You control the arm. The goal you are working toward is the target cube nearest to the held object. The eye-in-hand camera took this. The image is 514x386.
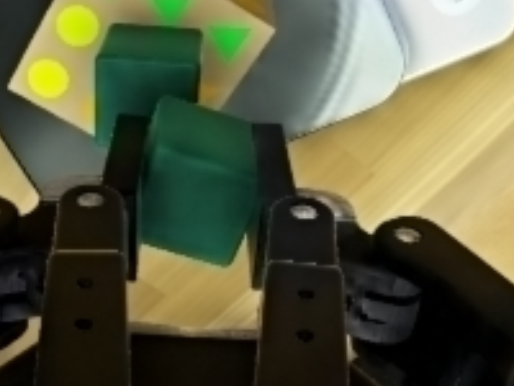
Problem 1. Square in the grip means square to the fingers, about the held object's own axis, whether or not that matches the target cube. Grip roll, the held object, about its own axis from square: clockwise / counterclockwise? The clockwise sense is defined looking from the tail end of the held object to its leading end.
clockwise
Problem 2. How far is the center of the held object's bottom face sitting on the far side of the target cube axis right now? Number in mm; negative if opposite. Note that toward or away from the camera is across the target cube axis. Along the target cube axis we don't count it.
6
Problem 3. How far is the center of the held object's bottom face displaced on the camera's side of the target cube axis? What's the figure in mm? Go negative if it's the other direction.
-6
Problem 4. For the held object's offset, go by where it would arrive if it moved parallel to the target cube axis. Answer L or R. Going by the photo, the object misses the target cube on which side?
R
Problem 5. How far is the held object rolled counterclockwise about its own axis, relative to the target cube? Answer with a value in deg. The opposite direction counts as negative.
-16
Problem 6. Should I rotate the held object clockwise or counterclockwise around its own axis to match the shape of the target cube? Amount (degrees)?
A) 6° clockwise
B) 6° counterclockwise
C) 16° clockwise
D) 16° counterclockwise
D
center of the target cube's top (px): (144, 107)
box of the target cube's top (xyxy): [93, 56, 199, 156]
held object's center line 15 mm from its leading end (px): (195, 185)
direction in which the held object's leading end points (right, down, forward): [0.02, -0.50, 0.87]
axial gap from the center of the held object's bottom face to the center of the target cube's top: 7 mm
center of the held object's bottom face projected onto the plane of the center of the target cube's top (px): (197, 137)
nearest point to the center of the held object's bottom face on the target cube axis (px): (141, 121)
